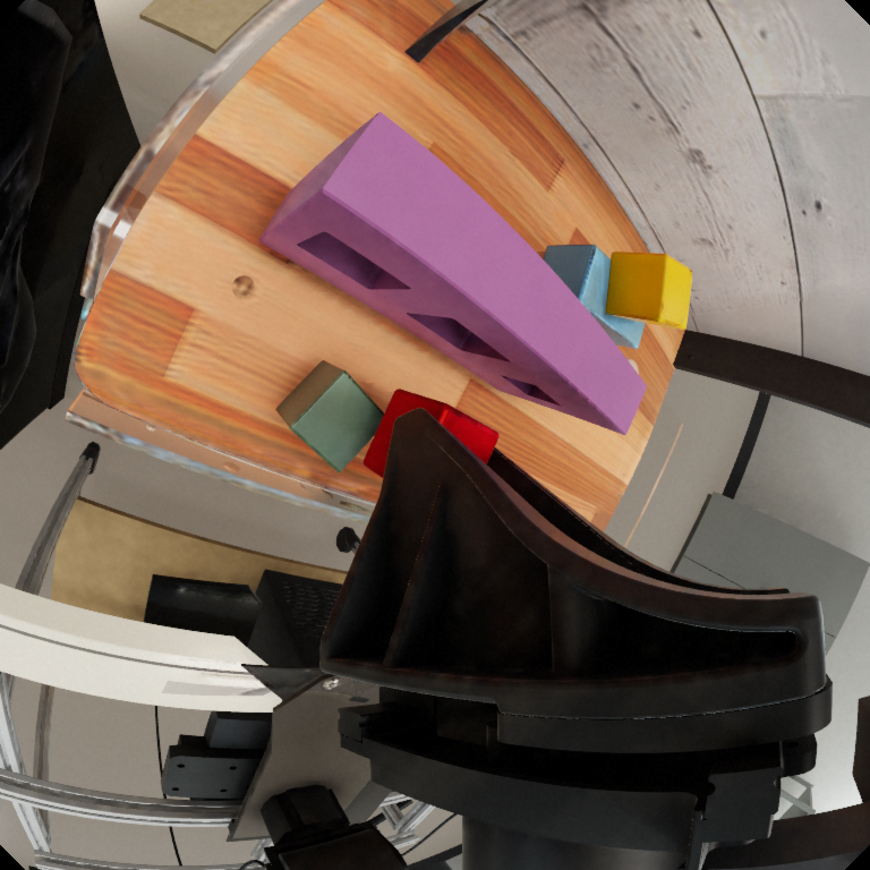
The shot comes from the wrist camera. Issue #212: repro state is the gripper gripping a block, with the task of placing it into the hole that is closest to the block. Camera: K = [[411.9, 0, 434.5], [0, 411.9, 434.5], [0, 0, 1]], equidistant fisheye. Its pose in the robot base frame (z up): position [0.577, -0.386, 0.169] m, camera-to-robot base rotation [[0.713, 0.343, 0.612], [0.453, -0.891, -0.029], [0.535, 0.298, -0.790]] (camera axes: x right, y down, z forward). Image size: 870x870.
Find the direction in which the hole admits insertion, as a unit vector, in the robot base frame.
[0.00, 1.00, 0.00]

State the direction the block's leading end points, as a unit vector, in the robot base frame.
[-0.01, 1.00, -0.07]

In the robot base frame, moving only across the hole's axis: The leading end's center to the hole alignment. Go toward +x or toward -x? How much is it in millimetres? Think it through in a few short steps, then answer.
Move to the right ≈ -9.1 mm, along [0.81, 0.00, 0.59]
Move away from the viewer ≈ 6.1 mm, along [0.59, 0.00, -0.81]
x: -9.1 × 0.81 + 6.1 × 0.59 = -3.8 mm
Answer: 3.8 mm -x

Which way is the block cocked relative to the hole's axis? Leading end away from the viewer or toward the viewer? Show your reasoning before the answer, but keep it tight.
If it were straight, the block would be seen about 88° from end-on
It's seen about 85° from end-on
Its tail end leans 88 - 85 = 3° toward the viewer, so its leading end points away from the viewer
Answer: away

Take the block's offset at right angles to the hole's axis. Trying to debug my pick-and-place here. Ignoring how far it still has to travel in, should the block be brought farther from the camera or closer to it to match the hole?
Farther

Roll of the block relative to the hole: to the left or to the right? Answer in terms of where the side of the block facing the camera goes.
right

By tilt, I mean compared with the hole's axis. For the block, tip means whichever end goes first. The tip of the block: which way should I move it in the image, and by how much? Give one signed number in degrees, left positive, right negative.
-3°

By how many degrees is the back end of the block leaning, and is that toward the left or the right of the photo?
3°, toward the right.
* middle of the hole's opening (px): (457, 336)
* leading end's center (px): (448, 409)
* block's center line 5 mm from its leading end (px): (442, 422)
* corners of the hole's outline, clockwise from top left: (404, 312), (453, 318), (512, 362), (460, 350)
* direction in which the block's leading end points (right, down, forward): [0.41, -0.91, 0.02]
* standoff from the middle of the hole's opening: 25.9 mm
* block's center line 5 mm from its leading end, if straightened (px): (441, 422)
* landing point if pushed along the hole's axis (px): (481, 344)
